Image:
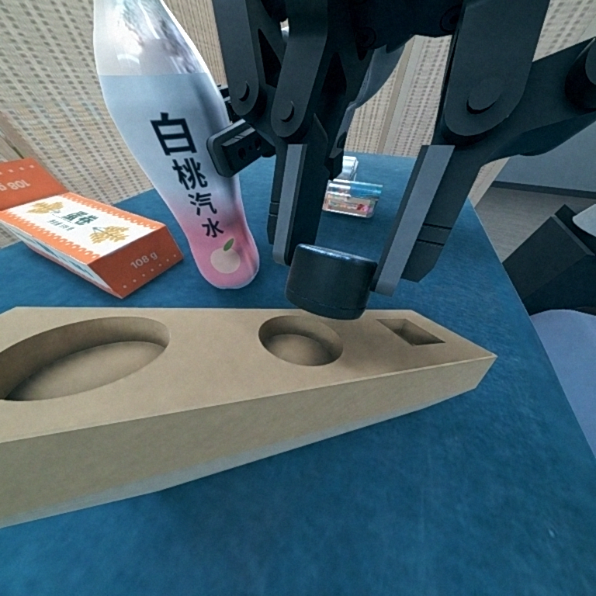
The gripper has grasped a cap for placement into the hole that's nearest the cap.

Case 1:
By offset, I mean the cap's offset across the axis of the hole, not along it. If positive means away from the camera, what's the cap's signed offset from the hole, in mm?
-1.4 mm
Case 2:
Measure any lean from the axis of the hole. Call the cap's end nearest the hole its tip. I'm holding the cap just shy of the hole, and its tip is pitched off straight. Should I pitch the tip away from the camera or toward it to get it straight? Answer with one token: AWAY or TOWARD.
AWAY
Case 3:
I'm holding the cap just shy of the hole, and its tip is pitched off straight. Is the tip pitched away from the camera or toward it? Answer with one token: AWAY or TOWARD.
TOWARD
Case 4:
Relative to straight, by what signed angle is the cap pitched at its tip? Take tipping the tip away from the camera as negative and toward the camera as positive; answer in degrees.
+2.7°
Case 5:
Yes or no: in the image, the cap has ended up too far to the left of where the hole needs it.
No
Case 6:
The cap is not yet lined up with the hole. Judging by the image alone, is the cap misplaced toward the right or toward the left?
Toward the right
